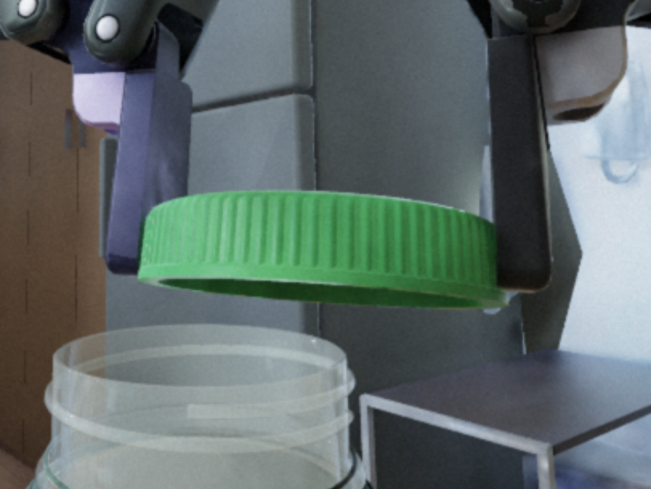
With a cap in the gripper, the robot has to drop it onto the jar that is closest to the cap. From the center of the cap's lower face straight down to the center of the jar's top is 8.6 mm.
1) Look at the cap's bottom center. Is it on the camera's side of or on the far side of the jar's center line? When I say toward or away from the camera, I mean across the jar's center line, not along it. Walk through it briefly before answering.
Bottom at [313, 294], jar at [199, 349]
Gap along the axis ≈ 8.6 mm
Pushed straight on, it lands at [315, 347]
Its miss has a component of 3.8 px away from the camera
Scale that way ≈ 1.26 px/mm
Offset = 3.8 / 1.26 = 3.0 mm
Answer: Far side
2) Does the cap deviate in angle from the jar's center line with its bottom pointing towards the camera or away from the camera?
Towards
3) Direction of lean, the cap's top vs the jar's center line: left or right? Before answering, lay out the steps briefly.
Bottom at [313, 294]
10 mm back along its center line: [315, 234]
If it were straight, that would be at [312, 234]
The difference has a component of 3.8 px right
At about 5.91 px/mm, that's 3.8 / 5.91 = 0.6 mm
Its top leans asin(0.6 / 10) = 3° that way, so its bottom points left
Answer: Right
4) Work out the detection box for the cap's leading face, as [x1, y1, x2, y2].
[138, 276, 506, 309]
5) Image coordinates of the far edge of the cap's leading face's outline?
[301, 301]
